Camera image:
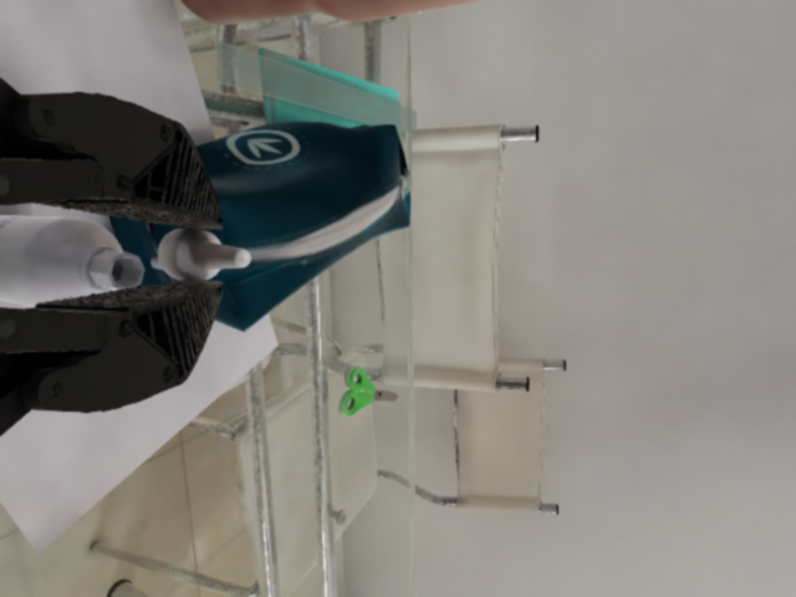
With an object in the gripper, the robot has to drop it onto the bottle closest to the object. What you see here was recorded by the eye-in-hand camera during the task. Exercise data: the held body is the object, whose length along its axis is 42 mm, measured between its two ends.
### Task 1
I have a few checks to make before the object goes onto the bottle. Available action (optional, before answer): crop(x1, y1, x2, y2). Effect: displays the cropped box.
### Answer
crop(80, 90, 380, 390)
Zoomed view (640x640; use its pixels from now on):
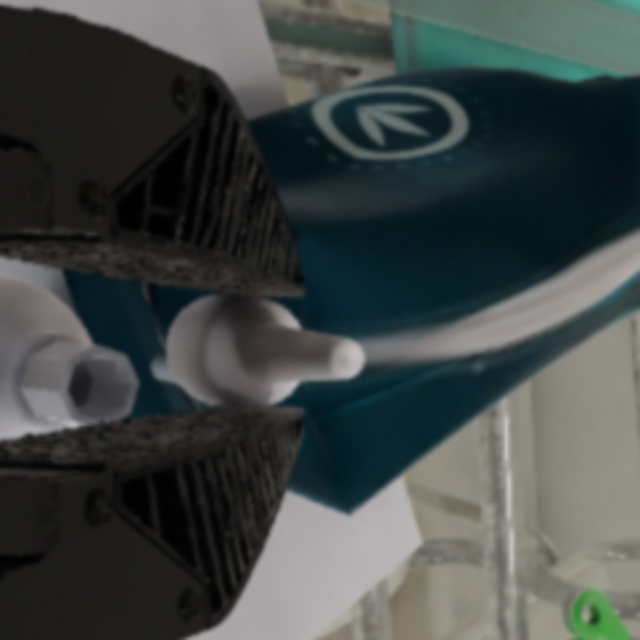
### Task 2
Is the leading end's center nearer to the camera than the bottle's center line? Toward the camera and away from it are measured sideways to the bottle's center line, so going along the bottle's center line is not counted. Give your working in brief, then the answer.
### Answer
Leading end at (219, 350), bottle at (100, 387)
Gap along the axis ≈ 15.3 mm
Pushed straight on, it lands at (163, 345)
Its miss has a component of 59.3 px further from the camera
Scale that way ≈ 5.17 px/mm
Offset = 59.3 / 5.17 = 11.5 mm
So: No
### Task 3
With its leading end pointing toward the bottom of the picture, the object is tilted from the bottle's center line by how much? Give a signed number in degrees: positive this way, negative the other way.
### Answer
0
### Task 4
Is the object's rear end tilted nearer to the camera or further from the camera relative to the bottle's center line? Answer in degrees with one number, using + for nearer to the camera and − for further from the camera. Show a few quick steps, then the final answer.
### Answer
If it were straight, the object would be seen about 38° from end-on
It's seen about 25° from end-on
Its rear end leans 38 - 25 = 13° nearer to the camera, so its leading end points further from the camera
So: 13
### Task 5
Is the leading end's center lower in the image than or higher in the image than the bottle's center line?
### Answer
Higher
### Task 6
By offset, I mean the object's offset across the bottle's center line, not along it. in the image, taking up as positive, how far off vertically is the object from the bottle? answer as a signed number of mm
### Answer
+8.5 mm
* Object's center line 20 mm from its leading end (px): (275, 353)
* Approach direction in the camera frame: [-0.87, -0.10, 0.48]
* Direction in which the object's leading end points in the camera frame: [-0.74, -0.09, 0.66]
